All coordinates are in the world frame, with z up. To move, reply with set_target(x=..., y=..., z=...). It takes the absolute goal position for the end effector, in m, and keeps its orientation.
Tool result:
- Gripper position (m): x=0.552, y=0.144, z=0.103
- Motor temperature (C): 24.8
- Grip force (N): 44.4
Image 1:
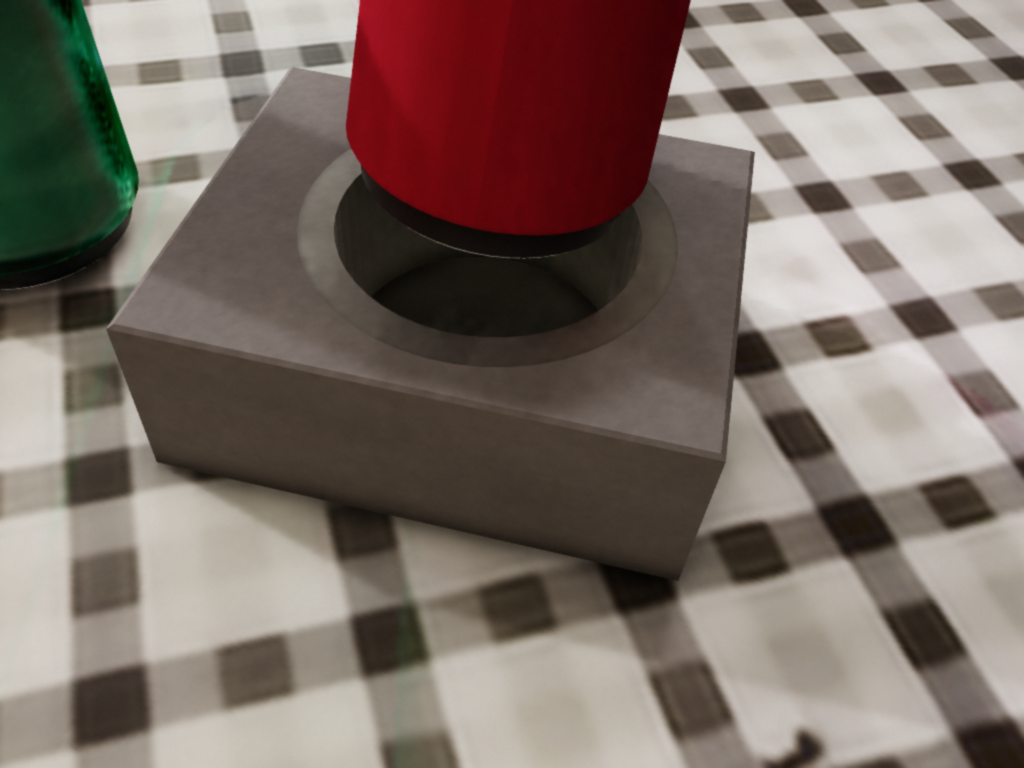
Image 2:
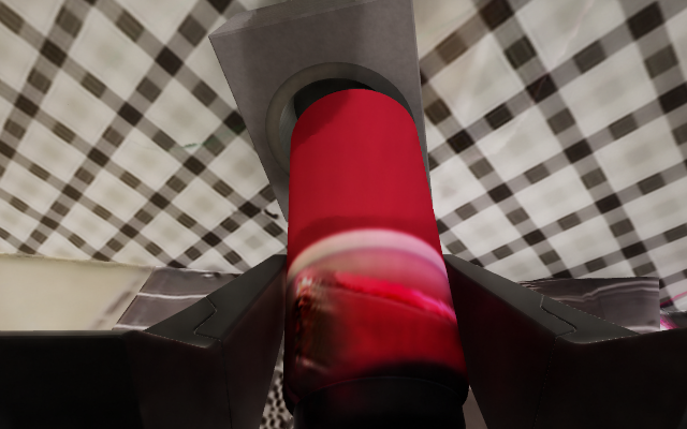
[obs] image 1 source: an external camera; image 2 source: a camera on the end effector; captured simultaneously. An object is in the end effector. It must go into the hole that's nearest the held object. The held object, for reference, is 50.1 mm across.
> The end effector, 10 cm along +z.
set_target(x=0.552, y=0.144, z=0.203)
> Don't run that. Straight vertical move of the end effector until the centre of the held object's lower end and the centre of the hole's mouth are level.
set_target(x=0.552, y=0.144, z=0.099)
